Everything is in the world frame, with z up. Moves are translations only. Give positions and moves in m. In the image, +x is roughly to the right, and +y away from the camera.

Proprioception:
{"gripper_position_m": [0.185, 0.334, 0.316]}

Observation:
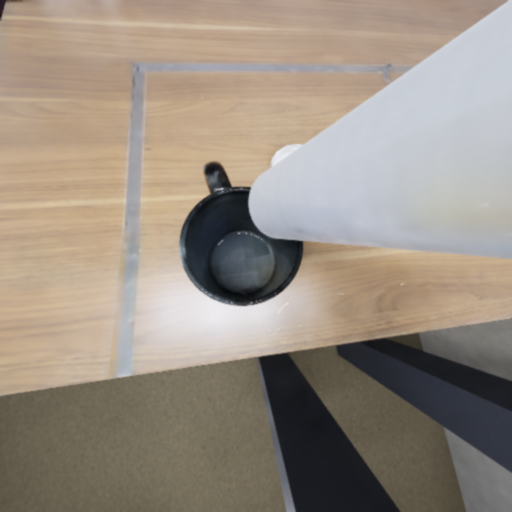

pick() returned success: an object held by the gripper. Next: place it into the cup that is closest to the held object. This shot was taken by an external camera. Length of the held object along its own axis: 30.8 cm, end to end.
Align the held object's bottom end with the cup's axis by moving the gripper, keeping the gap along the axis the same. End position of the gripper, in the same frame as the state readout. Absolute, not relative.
[0.163, 0.310, 0.316]
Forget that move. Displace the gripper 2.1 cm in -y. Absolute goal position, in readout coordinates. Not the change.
[0.185, 0.313, 0.316]
